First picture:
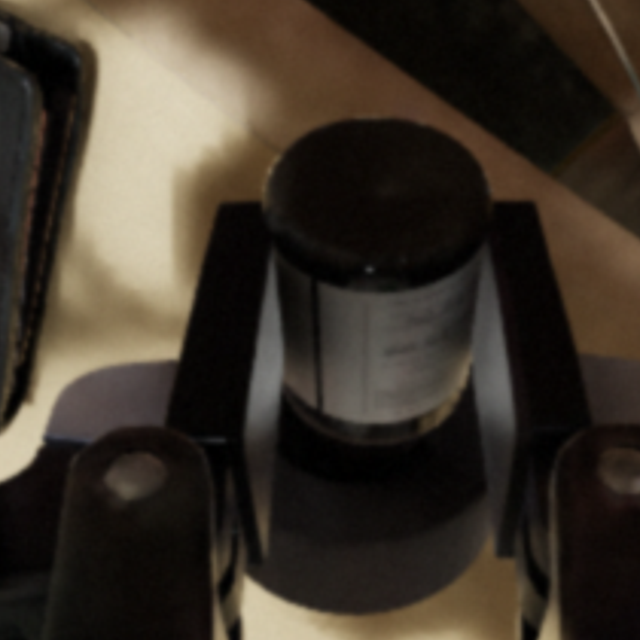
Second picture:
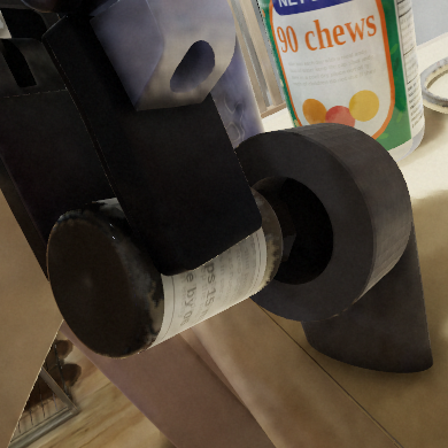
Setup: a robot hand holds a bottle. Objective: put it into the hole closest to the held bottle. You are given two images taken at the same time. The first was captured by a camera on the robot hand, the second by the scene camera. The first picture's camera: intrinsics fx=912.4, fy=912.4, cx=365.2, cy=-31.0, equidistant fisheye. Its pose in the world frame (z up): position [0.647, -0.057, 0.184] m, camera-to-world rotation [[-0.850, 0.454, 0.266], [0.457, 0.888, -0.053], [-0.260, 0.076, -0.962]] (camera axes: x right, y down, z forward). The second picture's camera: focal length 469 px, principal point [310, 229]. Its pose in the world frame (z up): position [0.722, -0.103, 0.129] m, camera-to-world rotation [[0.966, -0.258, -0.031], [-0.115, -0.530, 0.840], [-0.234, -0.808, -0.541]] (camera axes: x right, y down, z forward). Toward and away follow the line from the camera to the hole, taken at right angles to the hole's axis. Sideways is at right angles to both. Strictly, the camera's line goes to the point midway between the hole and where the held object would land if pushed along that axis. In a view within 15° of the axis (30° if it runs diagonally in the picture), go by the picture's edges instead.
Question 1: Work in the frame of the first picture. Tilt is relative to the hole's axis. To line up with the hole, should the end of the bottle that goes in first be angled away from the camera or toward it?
toward

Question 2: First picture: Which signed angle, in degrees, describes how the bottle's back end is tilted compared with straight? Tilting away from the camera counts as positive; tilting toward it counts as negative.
-4°
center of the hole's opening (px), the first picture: [353, 408]
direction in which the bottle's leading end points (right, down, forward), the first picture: [-0.01, 0.87, 0.49]
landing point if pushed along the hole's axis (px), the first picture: [371, 421]
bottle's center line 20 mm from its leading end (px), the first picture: [373, 324]
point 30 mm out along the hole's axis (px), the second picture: [197, 274]
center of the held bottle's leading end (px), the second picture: [263, 228]
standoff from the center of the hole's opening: 3.8 mm

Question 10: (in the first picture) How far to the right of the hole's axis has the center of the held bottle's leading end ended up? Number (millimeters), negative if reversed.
2.6
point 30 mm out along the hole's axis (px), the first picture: [354, 271]
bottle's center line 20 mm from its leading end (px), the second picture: [204, 248]

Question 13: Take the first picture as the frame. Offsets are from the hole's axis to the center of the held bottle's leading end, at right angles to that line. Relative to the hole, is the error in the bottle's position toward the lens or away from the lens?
Toward the lens
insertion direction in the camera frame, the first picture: [-0.01, 0.90, 0.43]
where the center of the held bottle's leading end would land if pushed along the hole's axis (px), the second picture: [272, 224]
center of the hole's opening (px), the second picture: [283, 231]
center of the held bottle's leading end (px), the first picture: [371, 406]
